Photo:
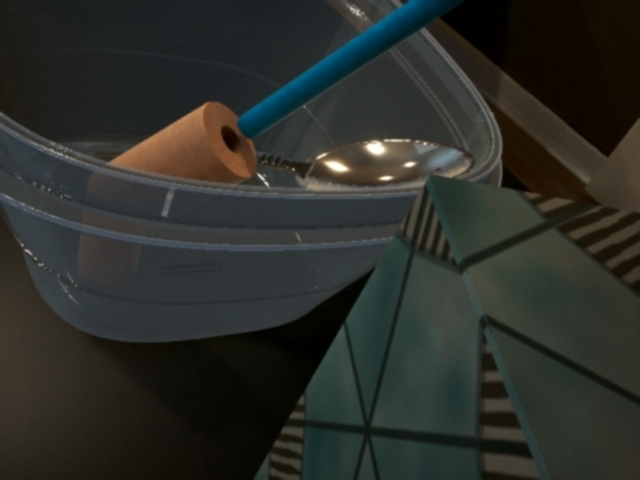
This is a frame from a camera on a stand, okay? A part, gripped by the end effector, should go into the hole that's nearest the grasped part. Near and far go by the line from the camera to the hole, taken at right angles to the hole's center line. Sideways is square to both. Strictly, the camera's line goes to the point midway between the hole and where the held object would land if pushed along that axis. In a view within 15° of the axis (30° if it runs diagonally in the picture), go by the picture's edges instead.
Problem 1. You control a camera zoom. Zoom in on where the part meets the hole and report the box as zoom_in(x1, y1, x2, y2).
zoom_in(190, 60, 320, 190)
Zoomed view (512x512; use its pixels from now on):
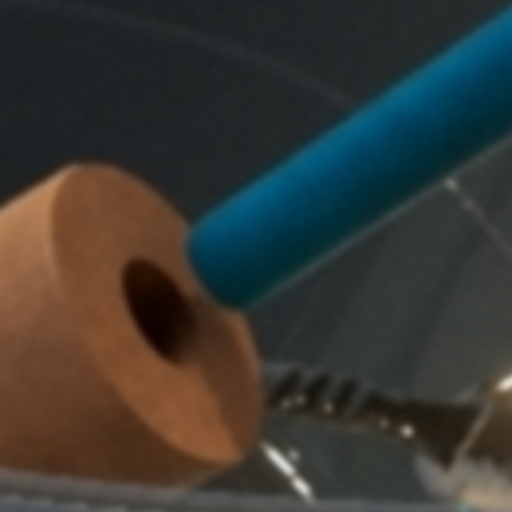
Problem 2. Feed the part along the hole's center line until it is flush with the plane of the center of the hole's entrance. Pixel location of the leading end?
(189, 287)
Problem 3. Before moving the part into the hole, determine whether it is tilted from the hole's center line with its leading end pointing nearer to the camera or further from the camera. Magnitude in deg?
further, 2°
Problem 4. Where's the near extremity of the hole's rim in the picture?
(136, 327)
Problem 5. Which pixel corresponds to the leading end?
(213, 273)
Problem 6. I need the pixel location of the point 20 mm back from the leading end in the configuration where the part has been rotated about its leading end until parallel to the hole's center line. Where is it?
(439, 145)
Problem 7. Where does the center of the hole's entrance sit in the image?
(162, 313)
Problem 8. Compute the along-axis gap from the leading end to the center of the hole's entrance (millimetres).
2.2 mm
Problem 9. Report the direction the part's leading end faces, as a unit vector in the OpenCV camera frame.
[-0.79, 0.41, 0.46]
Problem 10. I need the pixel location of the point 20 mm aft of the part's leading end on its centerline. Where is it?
(427, 130)
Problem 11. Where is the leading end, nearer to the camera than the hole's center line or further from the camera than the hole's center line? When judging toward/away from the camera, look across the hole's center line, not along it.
further
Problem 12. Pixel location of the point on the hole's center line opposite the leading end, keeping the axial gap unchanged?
(186, 299)
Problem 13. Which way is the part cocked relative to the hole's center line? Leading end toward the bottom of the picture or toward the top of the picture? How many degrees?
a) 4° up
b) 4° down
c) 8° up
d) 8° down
b
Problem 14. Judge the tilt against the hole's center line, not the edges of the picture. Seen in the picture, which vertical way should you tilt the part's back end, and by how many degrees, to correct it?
Down, 4°
